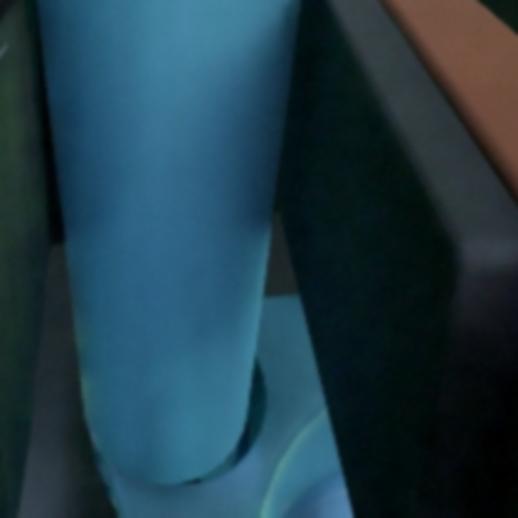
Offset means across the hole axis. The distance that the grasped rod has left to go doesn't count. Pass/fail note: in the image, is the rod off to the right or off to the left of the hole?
Off to the left
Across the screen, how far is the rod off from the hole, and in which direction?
1.9 mm to the left
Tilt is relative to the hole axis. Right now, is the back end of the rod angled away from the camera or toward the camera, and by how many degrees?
Away from the camera, 15.7 degrees
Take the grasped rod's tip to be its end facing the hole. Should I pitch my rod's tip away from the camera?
Yes.
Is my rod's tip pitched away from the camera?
No.
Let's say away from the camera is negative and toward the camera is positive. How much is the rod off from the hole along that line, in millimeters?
+4.1 mm
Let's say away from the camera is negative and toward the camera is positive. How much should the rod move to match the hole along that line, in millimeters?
-4.1 mm
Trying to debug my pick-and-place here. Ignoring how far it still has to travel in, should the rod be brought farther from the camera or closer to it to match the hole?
Farther
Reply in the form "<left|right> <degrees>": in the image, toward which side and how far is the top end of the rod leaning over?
left 2.6
